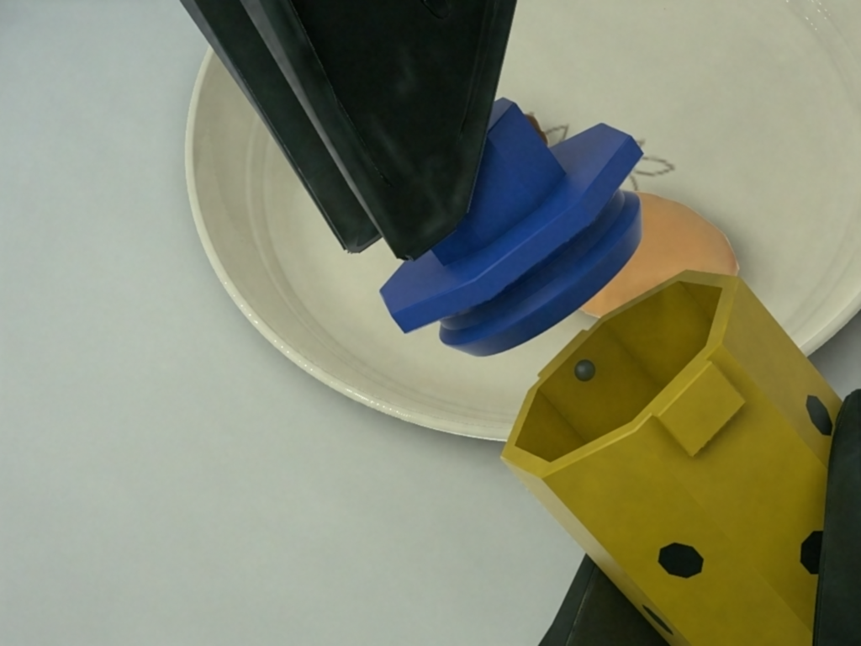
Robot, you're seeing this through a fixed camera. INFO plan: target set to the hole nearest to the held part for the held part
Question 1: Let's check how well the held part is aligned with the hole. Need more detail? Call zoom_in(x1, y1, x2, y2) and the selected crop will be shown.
zoom_in(381, 120, 861, 600)
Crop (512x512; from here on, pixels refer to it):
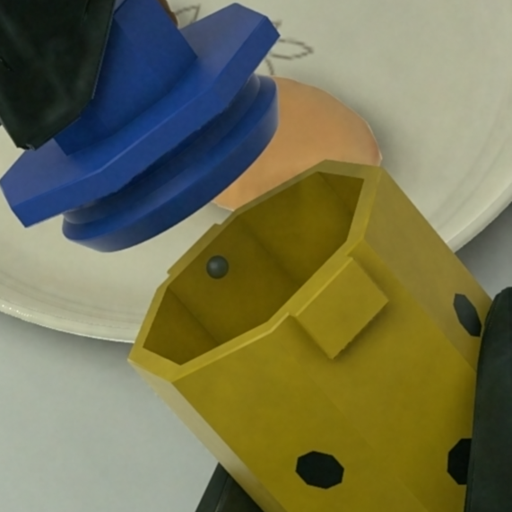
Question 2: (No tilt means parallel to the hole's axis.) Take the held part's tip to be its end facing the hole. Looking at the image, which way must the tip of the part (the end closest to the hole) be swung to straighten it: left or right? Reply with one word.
right
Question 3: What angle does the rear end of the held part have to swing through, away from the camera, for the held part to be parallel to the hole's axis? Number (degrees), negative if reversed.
-1
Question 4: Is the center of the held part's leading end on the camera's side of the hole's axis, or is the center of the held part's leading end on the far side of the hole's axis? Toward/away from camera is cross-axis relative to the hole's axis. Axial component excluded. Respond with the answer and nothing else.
camera's side
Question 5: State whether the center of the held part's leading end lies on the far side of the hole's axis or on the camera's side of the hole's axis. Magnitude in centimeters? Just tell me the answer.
0.07 cm to the camera's side
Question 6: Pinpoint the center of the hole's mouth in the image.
(250, 265)
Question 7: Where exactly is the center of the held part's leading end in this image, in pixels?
(184, 179)
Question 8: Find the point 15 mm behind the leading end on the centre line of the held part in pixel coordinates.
(126, 101)
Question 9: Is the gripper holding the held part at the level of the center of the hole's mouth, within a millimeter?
no
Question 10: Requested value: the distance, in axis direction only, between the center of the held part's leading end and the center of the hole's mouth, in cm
1.76
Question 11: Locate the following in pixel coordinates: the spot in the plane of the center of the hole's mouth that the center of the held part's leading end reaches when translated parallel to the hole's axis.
(255, 262)
